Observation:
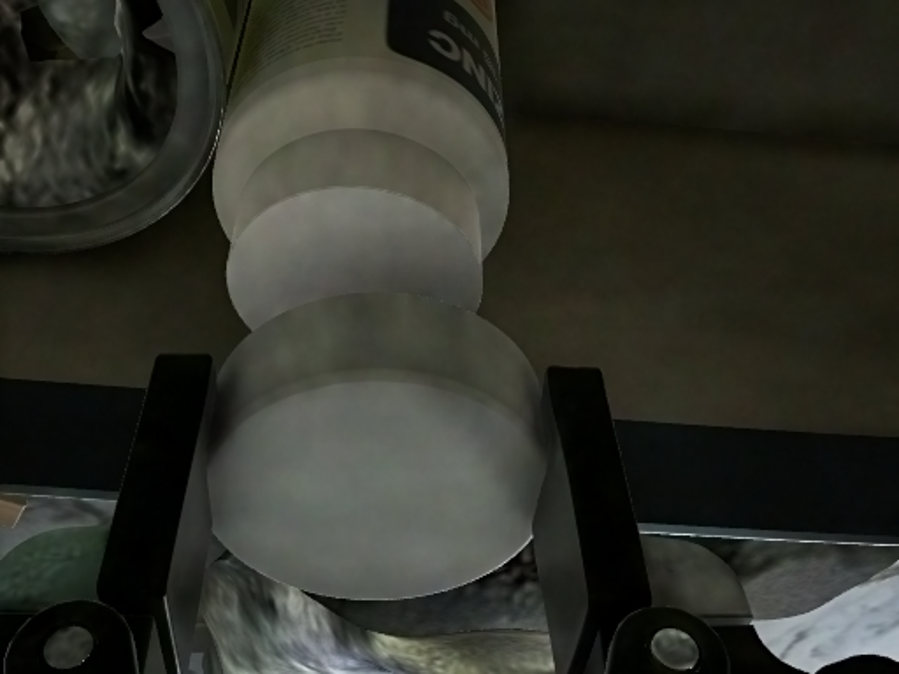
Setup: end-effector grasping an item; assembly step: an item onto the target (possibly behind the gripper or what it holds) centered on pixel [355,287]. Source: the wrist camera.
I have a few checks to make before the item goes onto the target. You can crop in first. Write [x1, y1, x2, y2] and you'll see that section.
[150, 130, 630, 610]
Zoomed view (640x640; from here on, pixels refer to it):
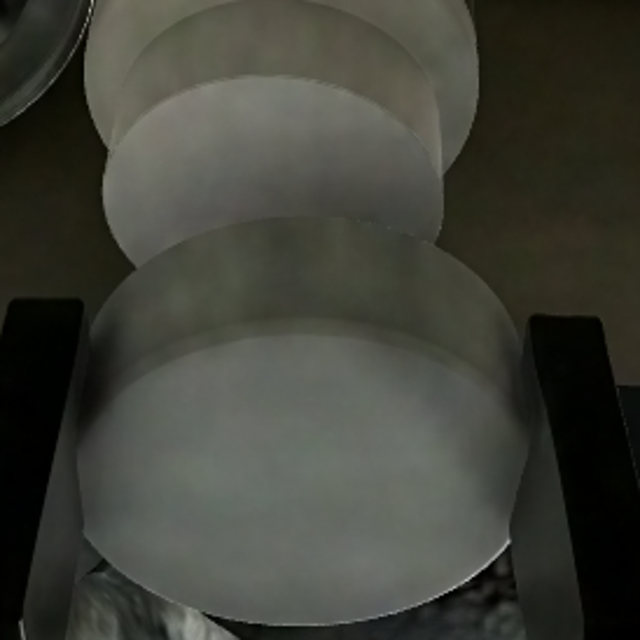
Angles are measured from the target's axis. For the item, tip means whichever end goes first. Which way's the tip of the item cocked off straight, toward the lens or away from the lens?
Away
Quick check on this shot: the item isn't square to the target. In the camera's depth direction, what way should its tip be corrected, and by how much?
Toward the camera, 5°
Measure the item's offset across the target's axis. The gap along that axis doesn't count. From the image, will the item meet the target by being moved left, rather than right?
Yes
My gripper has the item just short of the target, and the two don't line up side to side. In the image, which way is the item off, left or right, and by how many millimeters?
Right, 4.6 mm
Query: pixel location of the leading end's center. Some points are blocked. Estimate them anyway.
[304, 382]
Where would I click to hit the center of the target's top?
[274, 210]
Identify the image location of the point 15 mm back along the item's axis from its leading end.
[302, 491]
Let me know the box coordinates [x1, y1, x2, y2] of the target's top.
[104, 77, 444, 322]
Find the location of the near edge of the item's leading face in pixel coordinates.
[316, 212]
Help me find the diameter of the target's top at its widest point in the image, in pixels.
341 px
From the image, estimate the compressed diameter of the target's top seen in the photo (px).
243 px
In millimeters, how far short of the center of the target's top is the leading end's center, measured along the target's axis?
26.0 mm
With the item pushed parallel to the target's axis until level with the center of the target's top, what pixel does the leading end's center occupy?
[312, 214]
